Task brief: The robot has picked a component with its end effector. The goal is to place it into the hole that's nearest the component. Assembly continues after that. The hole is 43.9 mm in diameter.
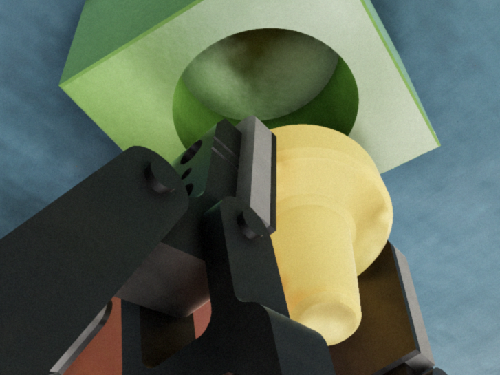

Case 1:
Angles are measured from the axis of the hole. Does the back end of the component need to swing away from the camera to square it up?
Yes

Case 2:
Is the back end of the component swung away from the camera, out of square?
No

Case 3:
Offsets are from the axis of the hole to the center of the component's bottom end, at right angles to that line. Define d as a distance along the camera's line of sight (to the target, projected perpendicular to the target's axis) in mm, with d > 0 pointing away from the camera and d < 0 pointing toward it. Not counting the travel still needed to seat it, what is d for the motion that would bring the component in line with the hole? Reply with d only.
-22.0

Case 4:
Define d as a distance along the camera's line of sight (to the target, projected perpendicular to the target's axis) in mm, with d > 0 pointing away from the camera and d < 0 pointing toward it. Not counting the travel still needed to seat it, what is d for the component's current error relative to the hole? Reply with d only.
22.0

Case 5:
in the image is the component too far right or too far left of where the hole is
too far right

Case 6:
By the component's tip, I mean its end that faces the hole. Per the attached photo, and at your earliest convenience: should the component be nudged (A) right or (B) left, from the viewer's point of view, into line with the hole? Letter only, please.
B

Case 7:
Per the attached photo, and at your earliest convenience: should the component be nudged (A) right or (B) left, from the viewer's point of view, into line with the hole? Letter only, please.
B
